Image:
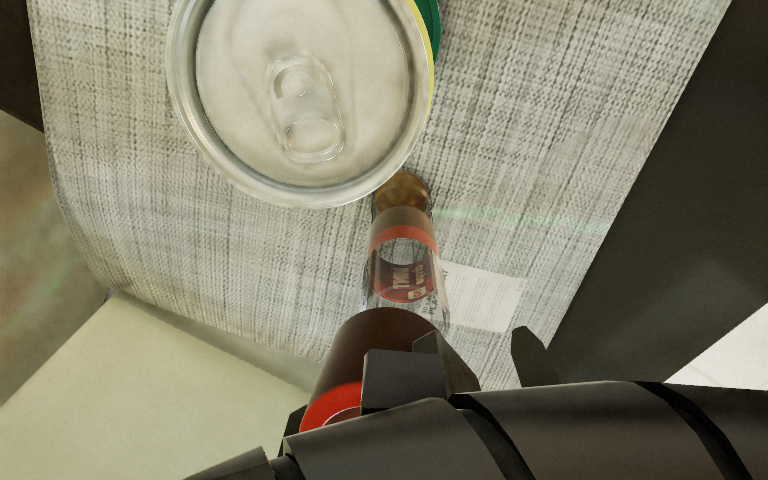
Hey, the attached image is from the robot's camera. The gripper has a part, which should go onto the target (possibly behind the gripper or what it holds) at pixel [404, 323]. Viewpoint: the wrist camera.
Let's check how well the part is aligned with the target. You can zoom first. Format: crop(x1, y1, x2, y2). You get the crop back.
crop(260, 240, 500, 480)
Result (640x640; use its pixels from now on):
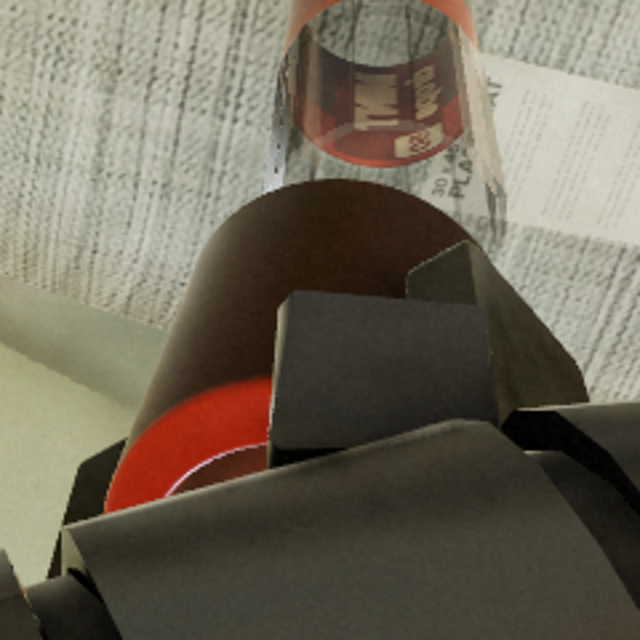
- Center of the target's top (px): (384, 222)
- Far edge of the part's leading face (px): (346, 463)
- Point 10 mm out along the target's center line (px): (386, 271)
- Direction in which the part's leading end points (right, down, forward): [0.12, -0.30, 0.95]
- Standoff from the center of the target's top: 20.8 mm
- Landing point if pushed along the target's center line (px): (349, 216)
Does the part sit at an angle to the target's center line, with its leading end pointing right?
Yes
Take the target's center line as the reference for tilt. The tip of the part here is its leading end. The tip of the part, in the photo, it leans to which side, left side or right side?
right
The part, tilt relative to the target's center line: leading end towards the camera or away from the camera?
Away
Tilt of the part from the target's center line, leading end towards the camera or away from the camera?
Away
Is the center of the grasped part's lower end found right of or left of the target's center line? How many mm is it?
Left, 4.7 mm
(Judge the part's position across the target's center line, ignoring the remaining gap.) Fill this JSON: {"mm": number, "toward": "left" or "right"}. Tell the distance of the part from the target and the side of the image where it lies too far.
{"mm": 4.7, "toward": "left"}
